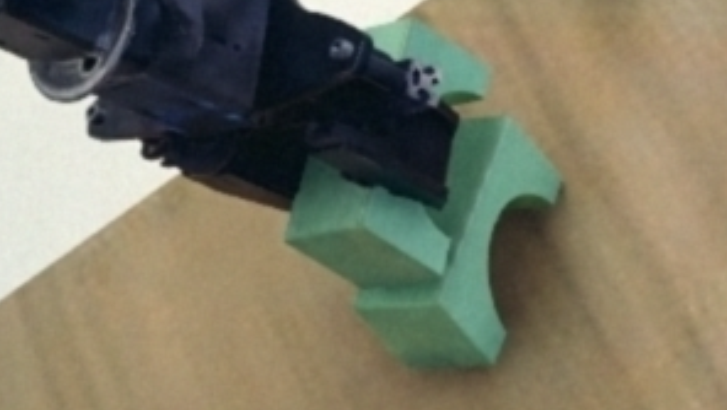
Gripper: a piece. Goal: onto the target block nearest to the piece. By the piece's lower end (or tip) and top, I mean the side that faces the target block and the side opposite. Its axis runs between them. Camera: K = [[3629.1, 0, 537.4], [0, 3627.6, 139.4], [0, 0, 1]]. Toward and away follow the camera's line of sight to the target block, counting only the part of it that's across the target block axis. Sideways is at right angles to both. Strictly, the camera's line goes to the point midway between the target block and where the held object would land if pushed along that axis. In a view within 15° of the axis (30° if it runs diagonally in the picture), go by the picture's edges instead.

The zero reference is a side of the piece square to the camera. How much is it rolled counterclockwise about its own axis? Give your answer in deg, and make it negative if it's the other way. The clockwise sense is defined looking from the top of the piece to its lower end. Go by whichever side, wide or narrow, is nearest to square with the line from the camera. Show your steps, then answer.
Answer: Across its lower end, its midline runs from [402, 284] to [453, 76]
Square to the camera, that would run from [366, 277] to [489, 80]
So it's rolled about 29° counterclockwise
Answer: +29
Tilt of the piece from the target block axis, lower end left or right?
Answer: right
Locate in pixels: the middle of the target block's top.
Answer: [428, 208]
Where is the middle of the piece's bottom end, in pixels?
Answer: [428, 178]
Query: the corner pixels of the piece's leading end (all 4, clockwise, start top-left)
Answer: [413, 85], [493, 67], [443, 277], [362, 291]
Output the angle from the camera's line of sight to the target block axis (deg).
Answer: 50°
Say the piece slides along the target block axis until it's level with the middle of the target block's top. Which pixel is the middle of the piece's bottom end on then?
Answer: [443, 197]
